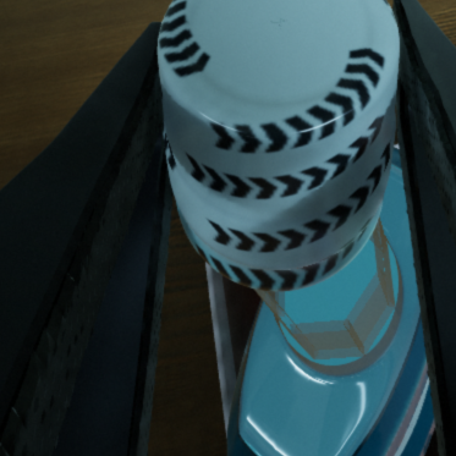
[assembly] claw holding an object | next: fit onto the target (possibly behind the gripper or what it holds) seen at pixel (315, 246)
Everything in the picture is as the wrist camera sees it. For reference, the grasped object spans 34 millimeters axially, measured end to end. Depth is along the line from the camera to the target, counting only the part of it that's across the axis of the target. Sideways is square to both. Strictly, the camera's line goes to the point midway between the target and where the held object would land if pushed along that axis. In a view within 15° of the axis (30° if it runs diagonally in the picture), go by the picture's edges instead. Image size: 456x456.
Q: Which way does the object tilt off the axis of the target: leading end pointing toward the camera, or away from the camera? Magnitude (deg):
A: toward, 3°
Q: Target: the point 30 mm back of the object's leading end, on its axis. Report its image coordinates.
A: x=279, y=41
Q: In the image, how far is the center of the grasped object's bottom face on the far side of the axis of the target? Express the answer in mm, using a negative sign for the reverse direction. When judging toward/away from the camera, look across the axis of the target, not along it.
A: +2.1
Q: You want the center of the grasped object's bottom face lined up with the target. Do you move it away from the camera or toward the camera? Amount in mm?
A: toward, 2.1 mm
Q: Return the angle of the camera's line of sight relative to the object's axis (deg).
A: 30°
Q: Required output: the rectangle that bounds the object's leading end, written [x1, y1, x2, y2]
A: [177, 82, 383, 295]
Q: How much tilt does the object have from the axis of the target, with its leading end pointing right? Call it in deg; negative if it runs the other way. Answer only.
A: -15
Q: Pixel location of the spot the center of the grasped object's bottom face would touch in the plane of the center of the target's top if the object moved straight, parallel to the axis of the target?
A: x=312, y=233
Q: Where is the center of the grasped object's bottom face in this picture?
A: x=280, y=172
